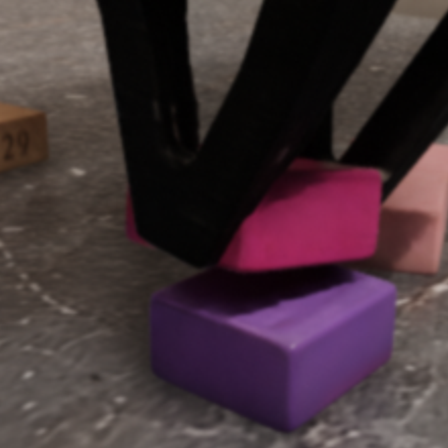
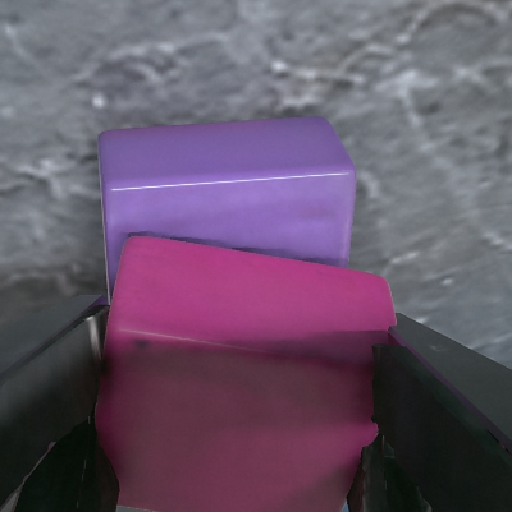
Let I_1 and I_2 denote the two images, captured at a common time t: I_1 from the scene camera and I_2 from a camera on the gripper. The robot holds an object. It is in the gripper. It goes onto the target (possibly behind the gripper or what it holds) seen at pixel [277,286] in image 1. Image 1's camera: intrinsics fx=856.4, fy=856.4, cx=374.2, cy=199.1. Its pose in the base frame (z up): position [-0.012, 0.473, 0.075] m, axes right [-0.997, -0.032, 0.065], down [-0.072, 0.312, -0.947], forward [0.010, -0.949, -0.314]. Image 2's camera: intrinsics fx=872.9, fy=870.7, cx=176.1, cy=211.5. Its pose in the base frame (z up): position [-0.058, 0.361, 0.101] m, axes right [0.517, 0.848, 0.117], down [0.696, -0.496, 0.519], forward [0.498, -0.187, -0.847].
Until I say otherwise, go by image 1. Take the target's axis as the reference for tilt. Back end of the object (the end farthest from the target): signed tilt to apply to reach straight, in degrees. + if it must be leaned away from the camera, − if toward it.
-12.0°
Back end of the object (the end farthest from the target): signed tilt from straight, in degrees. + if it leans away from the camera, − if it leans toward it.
12.0°
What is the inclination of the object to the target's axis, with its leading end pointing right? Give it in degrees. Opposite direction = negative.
-2.7
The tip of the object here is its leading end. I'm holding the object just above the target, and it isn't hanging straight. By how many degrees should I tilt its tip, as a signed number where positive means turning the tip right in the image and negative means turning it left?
2.7°
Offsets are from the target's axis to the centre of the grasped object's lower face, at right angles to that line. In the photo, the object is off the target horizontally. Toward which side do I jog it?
The right side
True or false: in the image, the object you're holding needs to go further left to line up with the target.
False
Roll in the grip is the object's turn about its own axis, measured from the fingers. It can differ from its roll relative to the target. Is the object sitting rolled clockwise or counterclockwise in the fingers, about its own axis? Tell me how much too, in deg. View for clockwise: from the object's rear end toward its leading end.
Clockwise, 10.6°
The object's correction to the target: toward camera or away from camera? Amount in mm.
Toward camera, 4.1 mm.
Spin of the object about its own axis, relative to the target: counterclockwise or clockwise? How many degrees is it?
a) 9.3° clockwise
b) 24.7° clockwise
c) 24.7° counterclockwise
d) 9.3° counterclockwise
a
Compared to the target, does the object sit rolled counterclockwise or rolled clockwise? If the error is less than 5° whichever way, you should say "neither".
Clockwise
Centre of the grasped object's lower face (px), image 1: (251, 250)
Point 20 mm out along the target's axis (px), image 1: (281, 171)
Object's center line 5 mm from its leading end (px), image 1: (253, 220)
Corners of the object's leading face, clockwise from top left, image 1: (121, 240), (258, 231), (377, 259), (241, 275)
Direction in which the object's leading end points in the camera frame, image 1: [-0.09, 0.99, 0.11]
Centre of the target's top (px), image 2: (231, 280)
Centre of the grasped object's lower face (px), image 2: (233, 343)
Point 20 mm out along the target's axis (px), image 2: (263, 392)
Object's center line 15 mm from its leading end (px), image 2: (230, 443)
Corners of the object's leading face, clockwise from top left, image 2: (125, 228), (391, 272), (323, 440), (100, 405)
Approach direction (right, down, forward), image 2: [-0.12, -0.52, 0.85]
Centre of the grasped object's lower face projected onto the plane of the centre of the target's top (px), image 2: (227, 319)
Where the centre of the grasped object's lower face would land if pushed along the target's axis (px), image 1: (250, 276)
